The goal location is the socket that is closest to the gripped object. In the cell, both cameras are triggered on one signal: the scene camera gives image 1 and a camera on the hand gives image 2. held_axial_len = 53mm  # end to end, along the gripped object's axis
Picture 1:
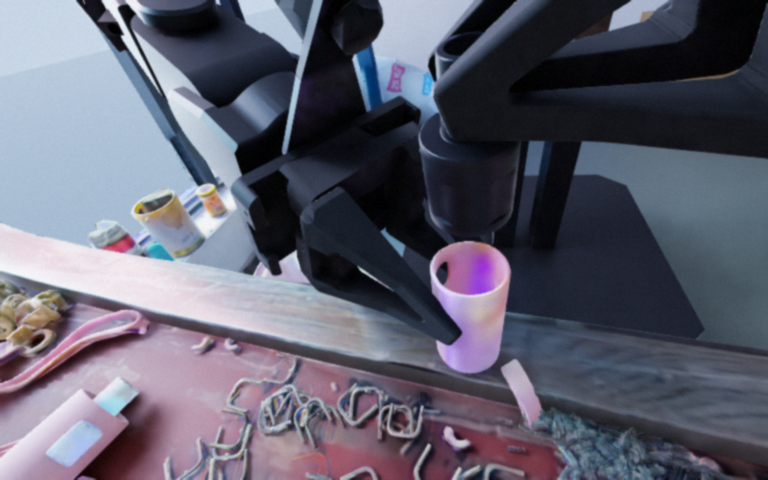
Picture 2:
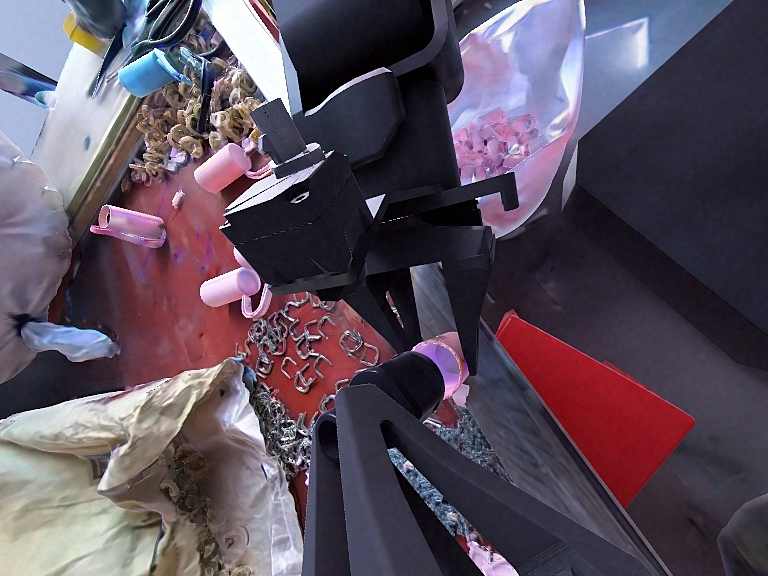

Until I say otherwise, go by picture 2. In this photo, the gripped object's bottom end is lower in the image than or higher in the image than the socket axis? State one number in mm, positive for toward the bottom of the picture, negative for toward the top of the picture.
-0.6
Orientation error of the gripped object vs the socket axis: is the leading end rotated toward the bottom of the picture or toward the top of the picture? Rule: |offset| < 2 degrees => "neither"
Up
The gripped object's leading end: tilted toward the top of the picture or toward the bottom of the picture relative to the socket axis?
Up
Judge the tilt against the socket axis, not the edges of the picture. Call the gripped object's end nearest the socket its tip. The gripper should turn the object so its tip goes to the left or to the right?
So the tip goes to the left.
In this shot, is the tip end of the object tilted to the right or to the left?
It's tilted to the right.
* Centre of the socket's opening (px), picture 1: (469, 266)
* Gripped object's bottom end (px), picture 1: (470, 207)
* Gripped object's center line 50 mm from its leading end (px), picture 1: (467, 57)
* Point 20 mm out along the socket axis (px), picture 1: (470, 228)
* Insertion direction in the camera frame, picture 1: [0.15, 0.74, 0.66]
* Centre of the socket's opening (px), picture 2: (432, 370)
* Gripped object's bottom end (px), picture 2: (415, 381)
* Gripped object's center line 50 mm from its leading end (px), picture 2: (337, 434)
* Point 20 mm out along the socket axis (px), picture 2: (421, 378)
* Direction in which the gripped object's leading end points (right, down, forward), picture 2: [0.55, -0.03, 0.84]
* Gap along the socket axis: 28.8 mm
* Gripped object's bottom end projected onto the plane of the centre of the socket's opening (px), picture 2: (433, 369)
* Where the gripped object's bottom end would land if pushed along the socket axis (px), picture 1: (468, 265)
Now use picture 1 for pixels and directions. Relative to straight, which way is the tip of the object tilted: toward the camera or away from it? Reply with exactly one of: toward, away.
away
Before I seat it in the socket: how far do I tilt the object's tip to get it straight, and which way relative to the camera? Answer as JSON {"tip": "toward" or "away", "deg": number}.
{"tip": "toward", "deg": 9.6}
